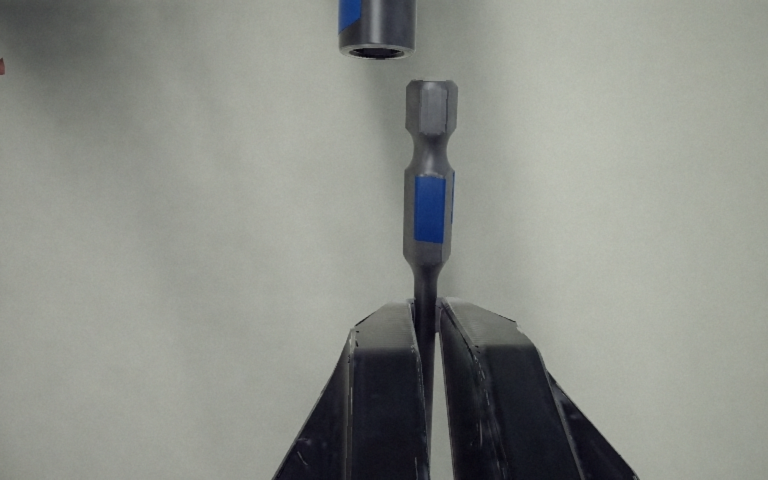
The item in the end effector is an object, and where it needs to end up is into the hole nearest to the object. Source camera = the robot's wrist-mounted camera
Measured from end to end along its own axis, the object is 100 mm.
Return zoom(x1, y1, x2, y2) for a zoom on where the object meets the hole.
zoom(300, 0, 580, 280)
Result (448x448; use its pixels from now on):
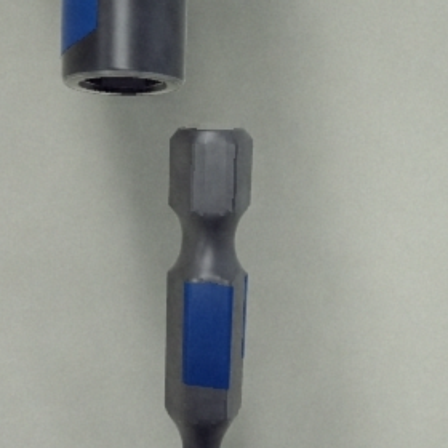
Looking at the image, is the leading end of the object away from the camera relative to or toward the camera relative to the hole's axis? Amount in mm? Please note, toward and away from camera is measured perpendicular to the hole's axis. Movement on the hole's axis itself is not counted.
Away, 1.6 mm
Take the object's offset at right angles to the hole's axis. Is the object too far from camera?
Yes
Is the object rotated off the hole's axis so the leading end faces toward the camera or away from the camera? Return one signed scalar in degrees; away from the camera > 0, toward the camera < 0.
-15
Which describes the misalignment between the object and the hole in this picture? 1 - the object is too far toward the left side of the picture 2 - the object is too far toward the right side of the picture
2
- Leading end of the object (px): x=211, y=125
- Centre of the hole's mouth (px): x=123, y=85
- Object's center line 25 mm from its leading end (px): x=202, y=402
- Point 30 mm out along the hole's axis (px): x=114, y=444
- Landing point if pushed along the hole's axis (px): x=212, y=90
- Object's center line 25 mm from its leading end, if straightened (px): x=202, y=419
